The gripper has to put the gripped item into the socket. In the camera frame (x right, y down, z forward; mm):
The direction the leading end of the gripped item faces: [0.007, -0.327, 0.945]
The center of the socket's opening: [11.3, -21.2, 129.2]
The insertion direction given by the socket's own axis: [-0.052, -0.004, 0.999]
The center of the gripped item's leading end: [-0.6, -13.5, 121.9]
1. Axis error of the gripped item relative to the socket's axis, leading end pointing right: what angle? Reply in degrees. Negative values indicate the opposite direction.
3.2
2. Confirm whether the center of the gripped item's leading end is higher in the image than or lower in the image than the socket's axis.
Lower
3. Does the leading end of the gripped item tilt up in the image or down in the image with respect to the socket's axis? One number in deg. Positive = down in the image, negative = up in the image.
-18.8
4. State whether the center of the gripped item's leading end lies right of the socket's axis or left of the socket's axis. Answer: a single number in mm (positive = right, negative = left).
-12.2
